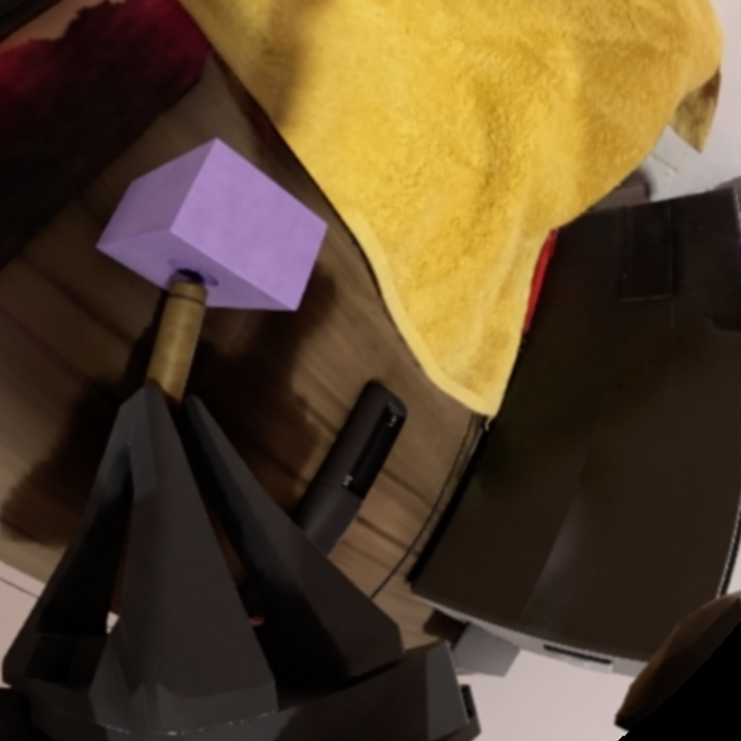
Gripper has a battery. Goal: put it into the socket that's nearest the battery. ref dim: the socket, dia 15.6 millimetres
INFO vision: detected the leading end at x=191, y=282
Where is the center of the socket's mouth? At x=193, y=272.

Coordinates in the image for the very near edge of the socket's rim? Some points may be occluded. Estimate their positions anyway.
x=196, y=266
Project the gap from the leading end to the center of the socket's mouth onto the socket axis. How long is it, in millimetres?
3.8 mm
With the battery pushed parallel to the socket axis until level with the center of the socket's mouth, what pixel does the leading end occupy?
x=197, y=269
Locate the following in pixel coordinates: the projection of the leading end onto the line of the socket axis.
x=187, y=284
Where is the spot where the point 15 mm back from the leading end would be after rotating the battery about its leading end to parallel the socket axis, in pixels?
x=167, y=332
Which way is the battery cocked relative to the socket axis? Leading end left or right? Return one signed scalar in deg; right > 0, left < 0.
-10
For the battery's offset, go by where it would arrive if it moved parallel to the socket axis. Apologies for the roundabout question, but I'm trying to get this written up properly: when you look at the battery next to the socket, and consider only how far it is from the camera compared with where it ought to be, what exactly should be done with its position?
Move it farther from the camera
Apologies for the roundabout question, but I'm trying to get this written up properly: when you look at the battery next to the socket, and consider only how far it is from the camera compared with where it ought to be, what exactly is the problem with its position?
It's too close to the camera
